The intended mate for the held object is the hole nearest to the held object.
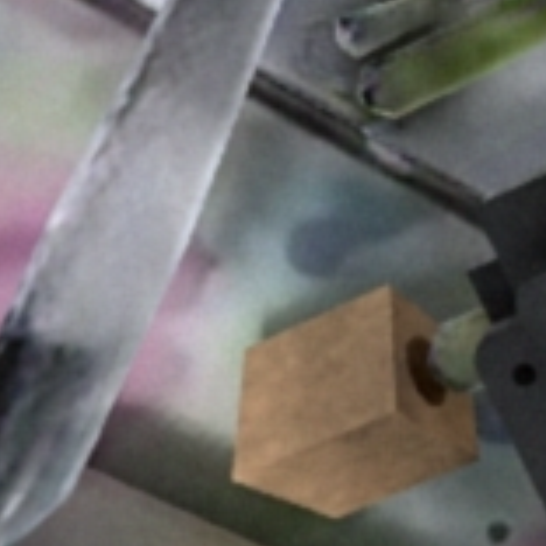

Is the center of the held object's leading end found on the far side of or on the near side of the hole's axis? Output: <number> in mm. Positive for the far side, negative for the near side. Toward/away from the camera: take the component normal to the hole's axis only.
-1.6
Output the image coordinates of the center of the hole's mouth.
(426, 370)
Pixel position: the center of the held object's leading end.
(435, 367)
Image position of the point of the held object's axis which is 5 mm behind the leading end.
(455, 358)
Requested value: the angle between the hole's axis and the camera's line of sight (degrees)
64°
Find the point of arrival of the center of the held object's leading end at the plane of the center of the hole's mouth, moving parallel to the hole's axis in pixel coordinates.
(423, 372)
